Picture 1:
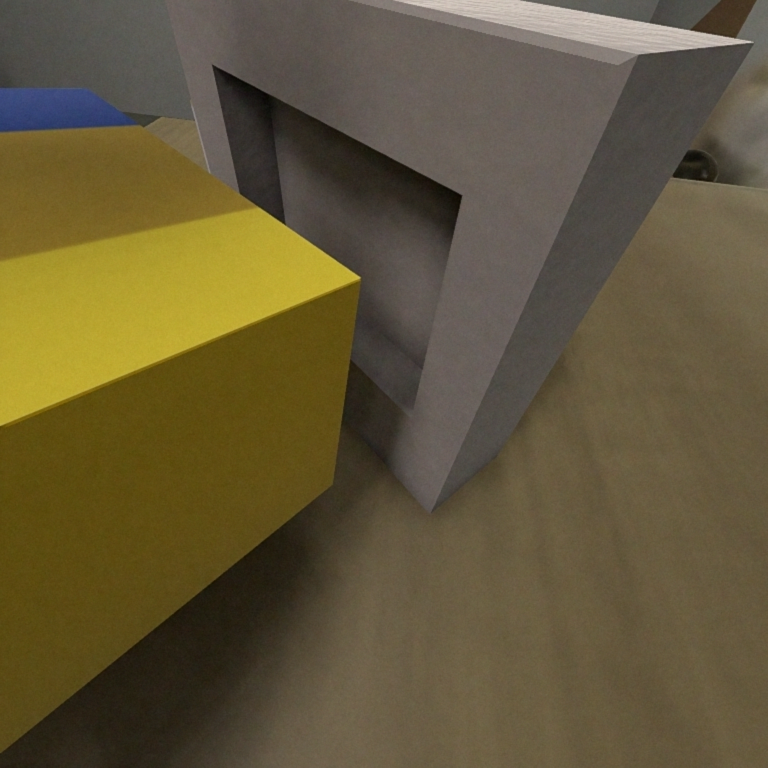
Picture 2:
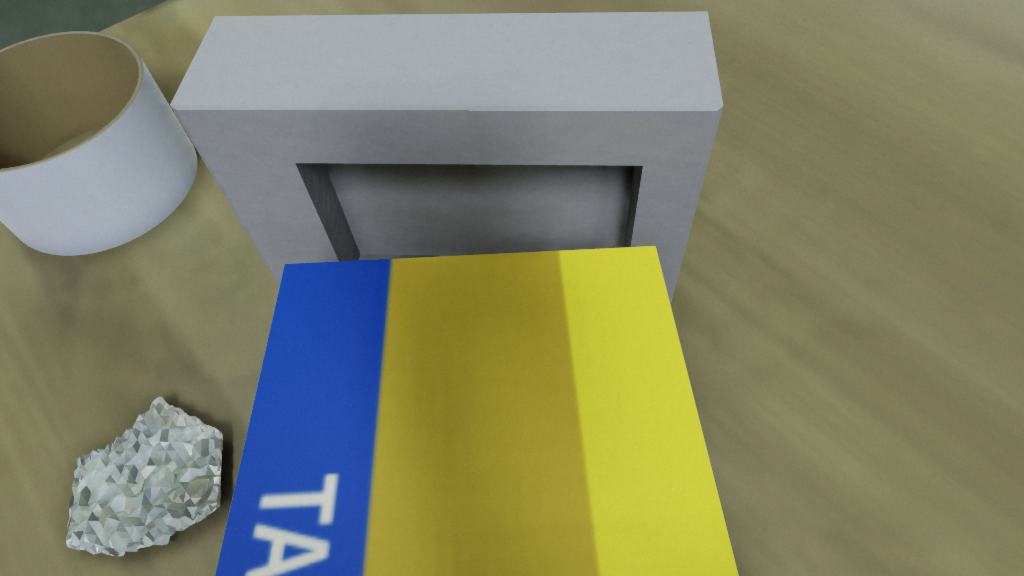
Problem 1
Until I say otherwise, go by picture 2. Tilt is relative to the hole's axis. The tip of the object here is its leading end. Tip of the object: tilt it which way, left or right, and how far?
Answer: 6° to the right

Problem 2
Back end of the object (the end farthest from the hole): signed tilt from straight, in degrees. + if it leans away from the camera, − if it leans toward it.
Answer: -6°

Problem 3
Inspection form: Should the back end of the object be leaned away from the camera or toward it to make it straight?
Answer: The back end should be leaned 6° away from the camera.

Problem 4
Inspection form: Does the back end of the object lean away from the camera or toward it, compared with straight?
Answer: The back end leans 6° toward the camera.

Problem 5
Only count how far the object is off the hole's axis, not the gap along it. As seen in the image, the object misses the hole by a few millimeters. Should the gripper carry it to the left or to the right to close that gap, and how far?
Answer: To the left, 3.0 mm

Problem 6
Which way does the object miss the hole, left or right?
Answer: right

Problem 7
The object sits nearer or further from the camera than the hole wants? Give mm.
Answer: Further, 2.3 mm.

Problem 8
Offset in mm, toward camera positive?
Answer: -2.3 mm

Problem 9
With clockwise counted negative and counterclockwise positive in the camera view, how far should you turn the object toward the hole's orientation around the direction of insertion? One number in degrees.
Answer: +2°

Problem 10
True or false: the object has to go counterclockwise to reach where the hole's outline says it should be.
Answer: True.
